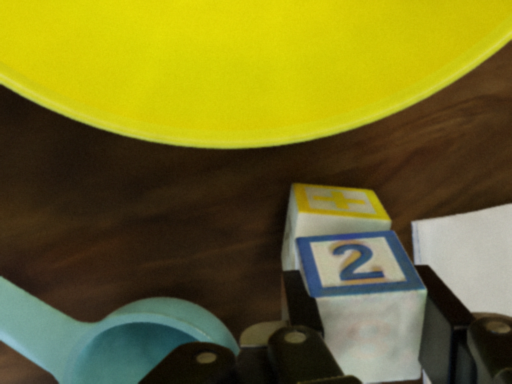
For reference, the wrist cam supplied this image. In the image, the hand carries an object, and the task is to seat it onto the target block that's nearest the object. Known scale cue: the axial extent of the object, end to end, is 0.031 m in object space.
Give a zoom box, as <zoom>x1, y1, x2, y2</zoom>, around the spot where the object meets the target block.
<zoom>260, 170, 460, 370</zoom>
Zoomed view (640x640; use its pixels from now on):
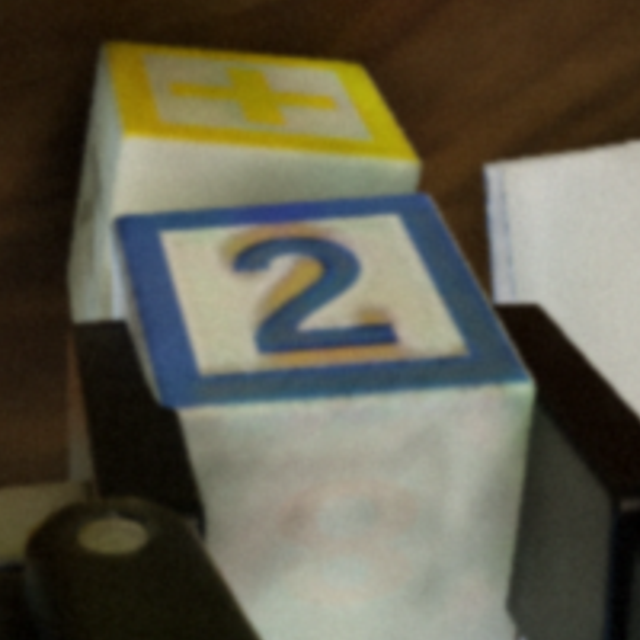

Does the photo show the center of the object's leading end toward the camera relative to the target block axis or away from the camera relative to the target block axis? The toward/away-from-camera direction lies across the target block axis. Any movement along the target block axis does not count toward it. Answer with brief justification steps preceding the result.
Leading end at (269, 334), target block at (248, 285)
Gap along the axis ≈ 6.3 mm
Pushed straight on, it lands at (259, 303)
Its miss has a component of 20.6 px away from the camera
Scale that way ≈ 9.03 px/mm
Offset = 20.6 / 9.03 = 2.3 mm
Answer: Away

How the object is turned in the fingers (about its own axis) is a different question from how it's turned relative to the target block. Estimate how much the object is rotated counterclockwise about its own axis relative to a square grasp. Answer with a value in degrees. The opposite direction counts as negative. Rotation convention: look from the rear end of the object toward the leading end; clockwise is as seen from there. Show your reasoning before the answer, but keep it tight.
Across its leading end, its midline runs from (113, 348) to (424, 321)
Square in the fingers, that would run from (113, 342) to (424, 327)
So it's rolled about 3° counterclockwise
Answer: +3

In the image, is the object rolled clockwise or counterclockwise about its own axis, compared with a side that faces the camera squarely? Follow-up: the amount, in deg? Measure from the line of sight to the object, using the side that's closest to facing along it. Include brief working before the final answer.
Across its leading end, its midline runs from (113, 348) to (424, 321)
Square to the camera, that would run from (120, 381) to (420, 287)
So it's rolled about 15° clockwise
Answer: Clockwise, 15°

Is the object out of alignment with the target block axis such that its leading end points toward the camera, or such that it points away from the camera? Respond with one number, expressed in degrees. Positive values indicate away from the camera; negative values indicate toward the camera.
-6

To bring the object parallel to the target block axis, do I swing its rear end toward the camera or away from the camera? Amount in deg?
Toward, 6°

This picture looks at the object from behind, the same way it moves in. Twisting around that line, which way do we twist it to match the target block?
Clockwise.

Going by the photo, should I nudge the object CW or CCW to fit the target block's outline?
Nudge it 10° CW.
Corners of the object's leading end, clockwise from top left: (107, 211), (430, 184), (419, 448), (119, 475)
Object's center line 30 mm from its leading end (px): (339, 545)
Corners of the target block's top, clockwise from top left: (118, 132), (426, 160), (371, 428), (80, 405)
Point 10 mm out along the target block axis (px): (265, 335)
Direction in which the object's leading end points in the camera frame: [-0.05, -0.44, 0.90]
